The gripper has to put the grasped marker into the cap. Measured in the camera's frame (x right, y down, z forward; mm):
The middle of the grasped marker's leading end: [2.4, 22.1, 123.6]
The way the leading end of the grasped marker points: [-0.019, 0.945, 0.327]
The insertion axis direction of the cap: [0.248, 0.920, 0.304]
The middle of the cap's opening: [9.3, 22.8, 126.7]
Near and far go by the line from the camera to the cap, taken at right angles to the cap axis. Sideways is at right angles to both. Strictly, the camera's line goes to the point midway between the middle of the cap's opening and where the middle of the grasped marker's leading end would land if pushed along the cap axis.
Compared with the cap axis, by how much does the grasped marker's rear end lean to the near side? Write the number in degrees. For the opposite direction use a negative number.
2

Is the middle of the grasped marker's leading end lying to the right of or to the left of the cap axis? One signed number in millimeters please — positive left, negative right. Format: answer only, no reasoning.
6

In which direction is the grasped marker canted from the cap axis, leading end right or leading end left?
Left
